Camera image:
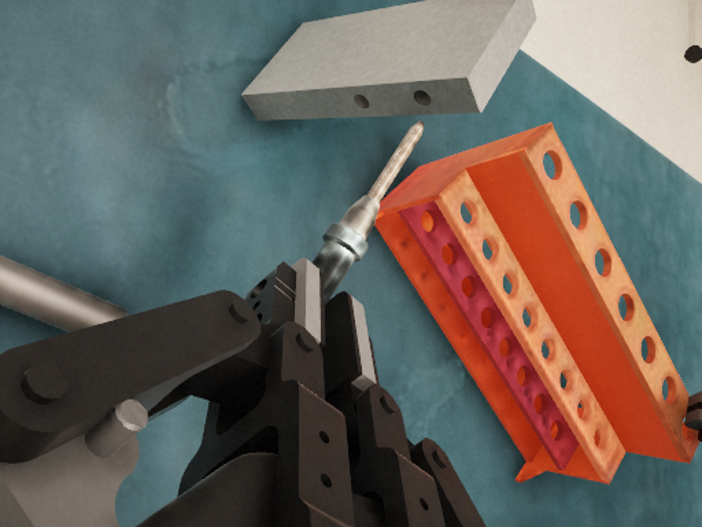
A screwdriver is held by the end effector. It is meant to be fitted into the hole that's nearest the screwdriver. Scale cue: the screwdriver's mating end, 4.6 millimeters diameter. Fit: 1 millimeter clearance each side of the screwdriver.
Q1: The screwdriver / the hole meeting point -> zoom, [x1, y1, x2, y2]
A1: [340, 70, 480, 210]
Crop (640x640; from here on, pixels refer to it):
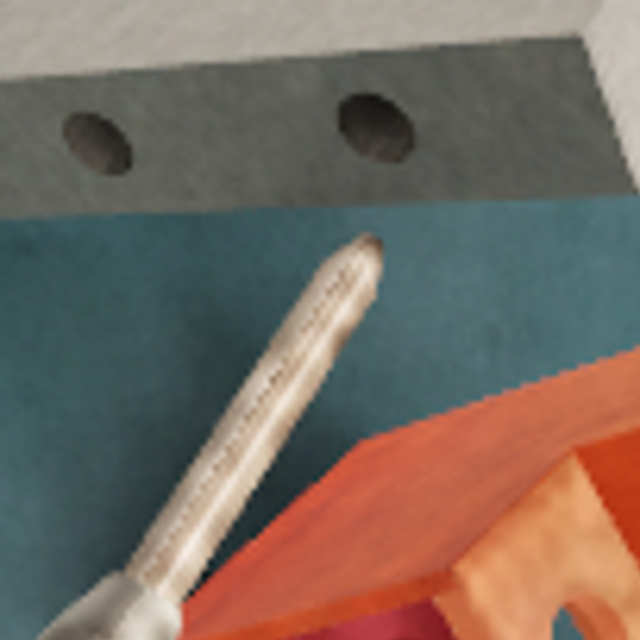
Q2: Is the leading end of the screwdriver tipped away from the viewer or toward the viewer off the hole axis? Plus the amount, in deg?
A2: Toward, 7°
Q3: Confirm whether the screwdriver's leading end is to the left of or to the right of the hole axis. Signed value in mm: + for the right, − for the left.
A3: +4.4
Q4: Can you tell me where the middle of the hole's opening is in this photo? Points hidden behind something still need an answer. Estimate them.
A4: [376, 128]
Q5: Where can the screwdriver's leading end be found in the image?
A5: [371, 243]
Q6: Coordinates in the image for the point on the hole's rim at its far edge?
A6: [360, 154]
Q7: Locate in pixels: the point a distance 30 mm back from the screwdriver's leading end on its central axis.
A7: [171, 557]
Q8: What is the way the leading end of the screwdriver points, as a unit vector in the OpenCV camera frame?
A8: [0.51, -0.81, 0.30]
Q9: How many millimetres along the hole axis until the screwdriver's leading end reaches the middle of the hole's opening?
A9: 9.4 mm
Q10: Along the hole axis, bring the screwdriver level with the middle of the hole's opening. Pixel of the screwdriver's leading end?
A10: [425, 160]
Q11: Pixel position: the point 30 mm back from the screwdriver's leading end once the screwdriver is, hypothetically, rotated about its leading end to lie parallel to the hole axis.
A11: [183, 534]
